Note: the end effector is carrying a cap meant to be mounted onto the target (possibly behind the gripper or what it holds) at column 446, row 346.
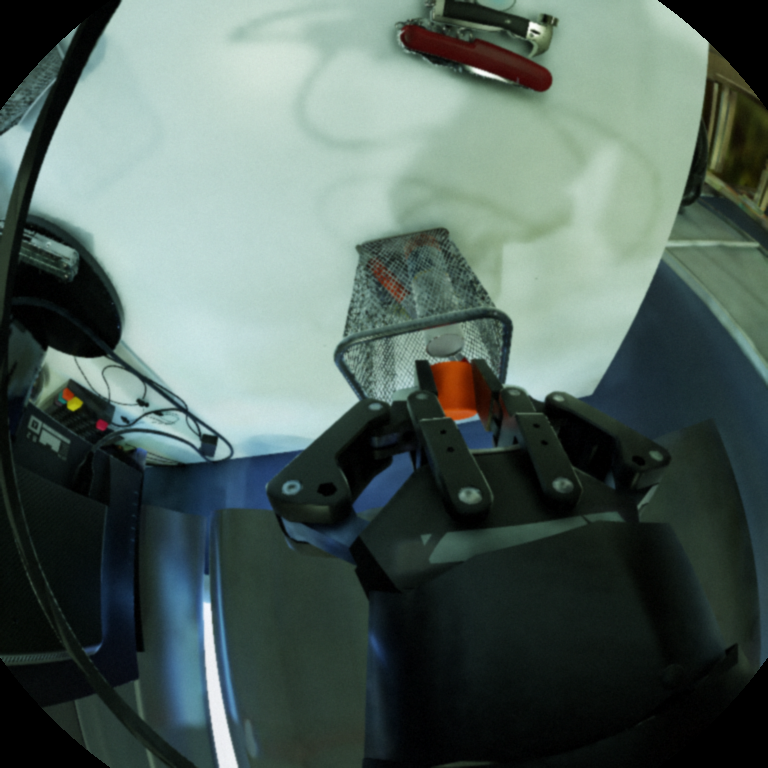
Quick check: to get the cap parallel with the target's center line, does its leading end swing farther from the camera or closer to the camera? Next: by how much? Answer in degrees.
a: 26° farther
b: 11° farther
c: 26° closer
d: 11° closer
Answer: b
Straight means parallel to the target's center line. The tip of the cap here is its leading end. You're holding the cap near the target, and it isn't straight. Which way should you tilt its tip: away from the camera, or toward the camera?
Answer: away
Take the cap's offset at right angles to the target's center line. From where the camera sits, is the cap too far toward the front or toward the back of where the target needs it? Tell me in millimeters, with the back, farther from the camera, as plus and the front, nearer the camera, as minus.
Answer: -3.3 mm
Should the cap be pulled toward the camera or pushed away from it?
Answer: pushed
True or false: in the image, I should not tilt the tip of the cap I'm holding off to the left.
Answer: False
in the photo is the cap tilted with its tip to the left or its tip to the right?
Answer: right
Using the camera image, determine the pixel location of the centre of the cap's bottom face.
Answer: (447, 370)
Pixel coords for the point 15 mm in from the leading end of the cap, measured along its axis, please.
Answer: (450, 397)
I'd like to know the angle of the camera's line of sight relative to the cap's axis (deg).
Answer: 70
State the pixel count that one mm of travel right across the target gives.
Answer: 1.7
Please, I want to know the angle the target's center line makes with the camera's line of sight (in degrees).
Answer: 54
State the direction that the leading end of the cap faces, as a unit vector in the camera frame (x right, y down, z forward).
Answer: [-0.03, -0.95, 0.32]
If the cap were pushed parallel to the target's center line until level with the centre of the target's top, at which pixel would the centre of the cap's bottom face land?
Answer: (442, 344)
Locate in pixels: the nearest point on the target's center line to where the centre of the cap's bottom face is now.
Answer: (451, 372)
